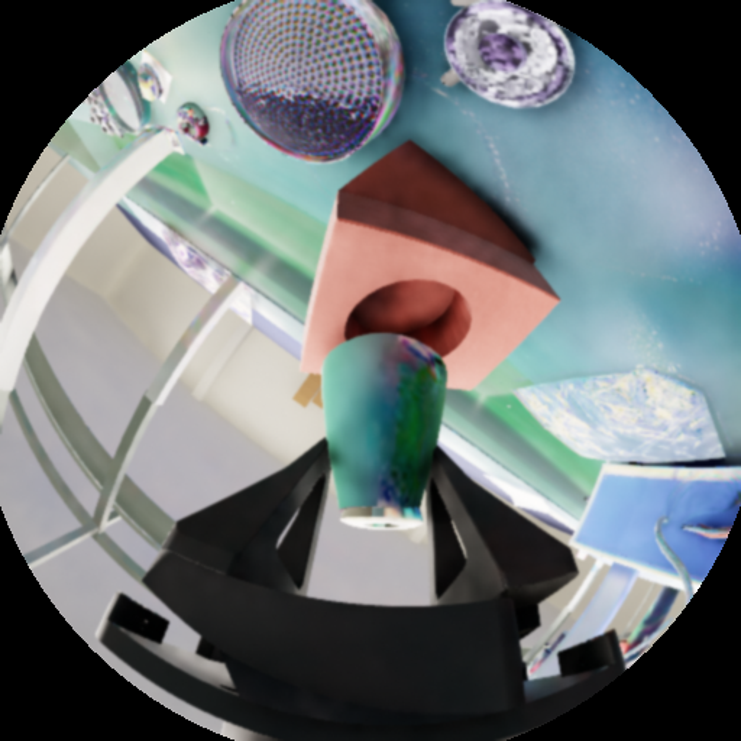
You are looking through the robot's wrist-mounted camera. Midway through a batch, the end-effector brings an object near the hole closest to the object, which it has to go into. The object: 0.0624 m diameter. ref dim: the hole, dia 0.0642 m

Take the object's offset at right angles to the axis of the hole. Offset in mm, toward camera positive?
-12.6 mm
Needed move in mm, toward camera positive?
12.6 mm
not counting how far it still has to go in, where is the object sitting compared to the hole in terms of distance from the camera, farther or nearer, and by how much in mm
farther, 12.6 mm
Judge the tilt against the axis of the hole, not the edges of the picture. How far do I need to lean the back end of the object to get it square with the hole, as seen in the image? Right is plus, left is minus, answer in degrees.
7°
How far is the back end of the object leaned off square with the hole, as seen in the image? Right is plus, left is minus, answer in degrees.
-7°
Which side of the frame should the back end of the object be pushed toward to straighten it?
Right
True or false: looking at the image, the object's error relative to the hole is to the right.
False
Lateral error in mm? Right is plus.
-16.5 mm
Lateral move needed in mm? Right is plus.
16.5 mm
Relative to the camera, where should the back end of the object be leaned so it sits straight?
Away from the camera
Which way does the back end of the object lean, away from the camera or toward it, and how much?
Toward the camera, 6 degrees.
